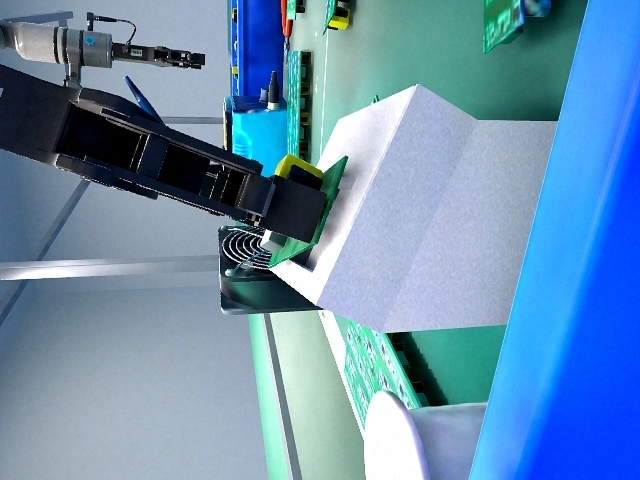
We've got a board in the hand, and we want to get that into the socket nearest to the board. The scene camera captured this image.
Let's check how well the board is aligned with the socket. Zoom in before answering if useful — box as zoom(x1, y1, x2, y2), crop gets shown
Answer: zoom(210, 130, 400, 320)
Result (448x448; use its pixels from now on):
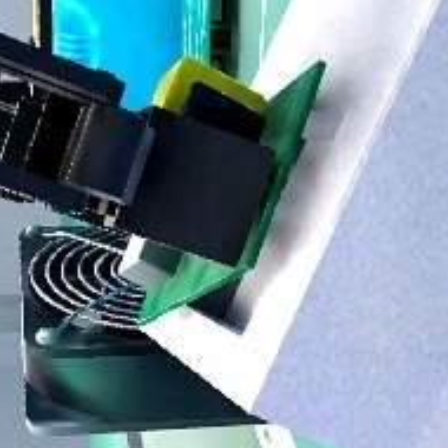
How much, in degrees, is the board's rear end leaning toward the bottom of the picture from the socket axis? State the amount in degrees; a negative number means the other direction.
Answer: -1
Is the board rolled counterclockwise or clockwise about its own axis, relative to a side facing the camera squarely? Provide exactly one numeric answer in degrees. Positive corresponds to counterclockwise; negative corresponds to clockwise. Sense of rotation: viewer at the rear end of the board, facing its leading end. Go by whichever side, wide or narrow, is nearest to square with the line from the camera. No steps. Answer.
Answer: 24
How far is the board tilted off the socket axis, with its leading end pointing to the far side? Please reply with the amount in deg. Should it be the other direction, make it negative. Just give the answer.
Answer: 1
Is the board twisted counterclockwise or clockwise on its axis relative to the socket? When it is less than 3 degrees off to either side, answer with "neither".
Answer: Counterclockwise
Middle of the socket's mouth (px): (251, 213)
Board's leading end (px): (228, 204)
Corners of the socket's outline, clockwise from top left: (258, 115), (349, 106), (241, 337), (172, 298)
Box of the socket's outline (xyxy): [172, 106, 349, 337]
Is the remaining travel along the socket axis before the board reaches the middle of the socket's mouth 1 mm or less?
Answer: No
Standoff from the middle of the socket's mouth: 0.004 m
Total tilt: 1 degree
